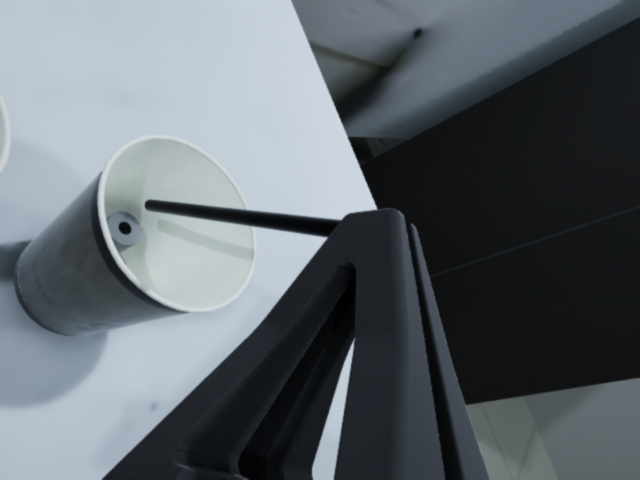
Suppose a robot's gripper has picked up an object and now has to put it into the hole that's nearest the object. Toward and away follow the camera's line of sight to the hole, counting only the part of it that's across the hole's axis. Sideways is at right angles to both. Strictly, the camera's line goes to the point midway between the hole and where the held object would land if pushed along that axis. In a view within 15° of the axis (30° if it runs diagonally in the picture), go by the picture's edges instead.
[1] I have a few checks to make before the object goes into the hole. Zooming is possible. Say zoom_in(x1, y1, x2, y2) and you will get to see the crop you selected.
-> zoom_in(60, 140, 210, 290)
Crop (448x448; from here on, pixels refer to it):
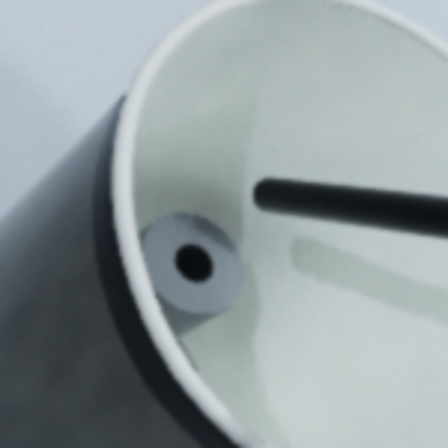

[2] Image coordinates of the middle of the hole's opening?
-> [194, 263]

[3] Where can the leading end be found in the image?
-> [269, 195]

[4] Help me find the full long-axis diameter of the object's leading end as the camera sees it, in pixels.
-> 36

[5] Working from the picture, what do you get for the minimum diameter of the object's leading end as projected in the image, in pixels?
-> 34

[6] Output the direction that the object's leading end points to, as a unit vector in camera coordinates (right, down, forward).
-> [-0.69, -0.11, 0.71]

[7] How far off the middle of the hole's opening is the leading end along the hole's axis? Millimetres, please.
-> 28.9 mm

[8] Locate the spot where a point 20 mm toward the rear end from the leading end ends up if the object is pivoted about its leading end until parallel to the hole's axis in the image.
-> [357, 135]

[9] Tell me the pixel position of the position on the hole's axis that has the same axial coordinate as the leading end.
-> [304, 189]

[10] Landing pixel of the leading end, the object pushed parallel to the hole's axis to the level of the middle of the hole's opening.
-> [159, 270]

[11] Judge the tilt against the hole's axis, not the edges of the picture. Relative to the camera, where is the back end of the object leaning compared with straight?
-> Toward the camera

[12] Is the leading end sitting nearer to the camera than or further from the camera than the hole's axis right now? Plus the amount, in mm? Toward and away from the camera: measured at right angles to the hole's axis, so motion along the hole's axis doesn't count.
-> 5.6 mm nearer

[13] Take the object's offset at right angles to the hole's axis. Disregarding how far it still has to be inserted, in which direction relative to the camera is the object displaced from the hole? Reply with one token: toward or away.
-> toward
